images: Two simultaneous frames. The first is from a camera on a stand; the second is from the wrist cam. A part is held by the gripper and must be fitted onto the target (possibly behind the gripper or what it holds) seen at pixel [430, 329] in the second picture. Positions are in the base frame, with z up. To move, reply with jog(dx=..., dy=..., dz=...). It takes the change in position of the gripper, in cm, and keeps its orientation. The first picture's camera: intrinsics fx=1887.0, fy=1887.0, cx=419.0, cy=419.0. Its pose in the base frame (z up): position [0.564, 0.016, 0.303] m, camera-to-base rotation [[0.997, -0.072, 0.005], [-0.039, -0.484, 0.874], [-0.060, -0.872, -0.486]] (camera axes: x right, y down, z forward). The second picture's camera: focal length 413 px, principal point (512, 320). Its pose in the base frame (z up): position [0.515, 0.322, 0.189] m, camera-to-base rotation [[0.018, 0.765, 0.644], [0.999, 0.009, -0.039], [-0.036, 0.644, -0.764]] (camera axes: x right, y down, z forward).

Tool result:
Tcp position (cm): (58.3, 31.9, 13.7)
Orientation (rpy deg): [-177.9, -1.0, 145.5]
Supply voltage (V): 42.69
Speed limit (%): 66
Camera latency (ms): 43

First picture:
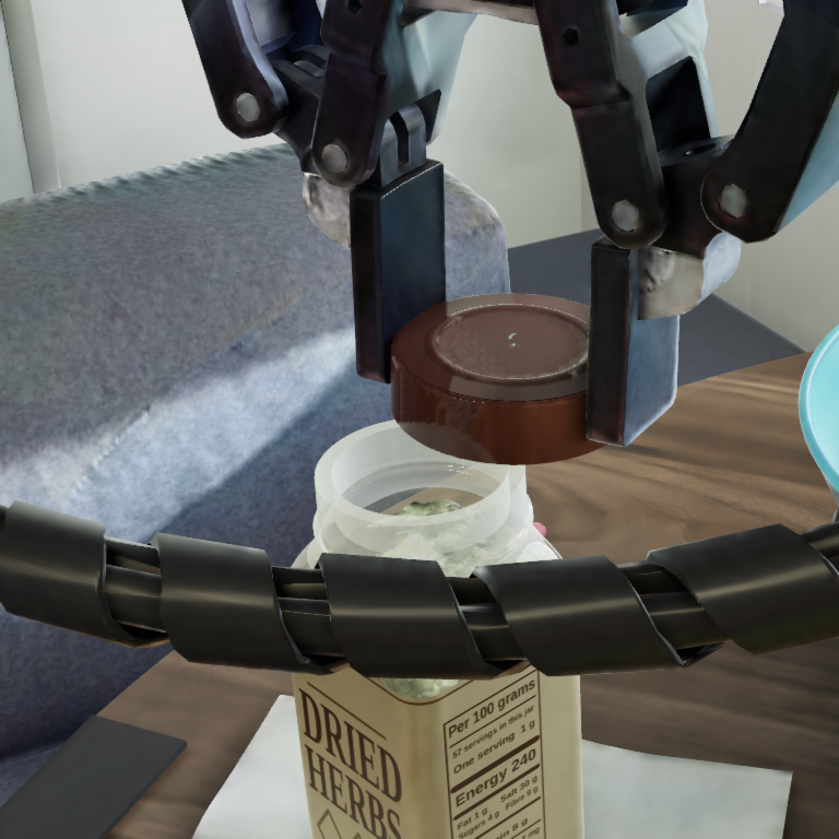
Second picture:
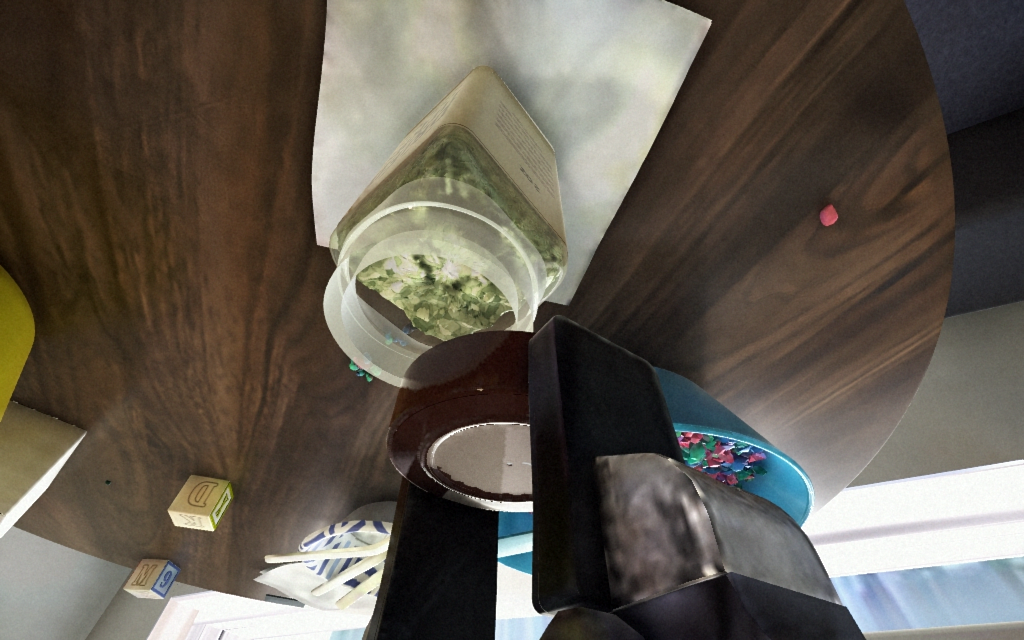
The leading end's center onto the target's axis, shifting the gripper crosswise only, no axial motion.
jog(dx=-1.8, dy=-1.5, dz=0.0)

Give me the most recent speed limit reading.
66%
